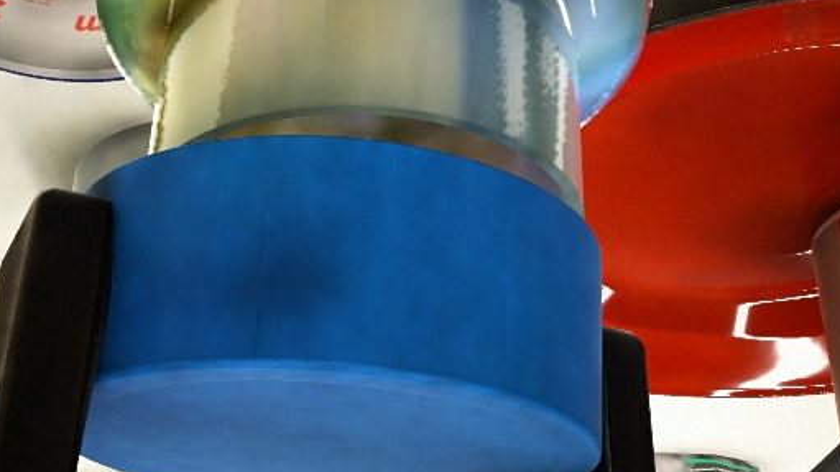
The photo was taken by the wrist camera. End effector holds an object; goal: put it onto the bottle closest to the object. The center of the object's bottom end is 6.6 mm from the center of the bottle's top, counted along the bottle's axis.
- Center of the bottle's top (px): (362, 226)
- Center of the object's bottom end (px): (335, 259)
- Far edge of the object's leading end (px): (334, 344)
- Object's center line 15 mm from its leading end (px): (326, 386)
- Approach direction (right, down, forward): [0.04, -0.90, 0.44]
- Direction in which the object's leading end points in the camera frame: [0.06, -0.92, 0.39]
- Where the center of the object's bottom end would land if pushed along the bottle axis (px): (338, 208)
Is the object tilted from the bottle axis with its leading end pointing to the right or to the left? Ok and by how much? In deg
1° right
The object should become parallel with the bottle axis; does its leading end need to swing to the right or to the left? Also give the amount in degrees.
1° left
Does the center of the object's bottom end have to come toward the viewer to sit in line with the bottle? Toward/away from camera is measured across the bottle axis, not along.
No
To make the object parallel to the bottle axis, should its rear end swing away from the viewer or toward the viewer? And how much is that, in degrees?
3° toward
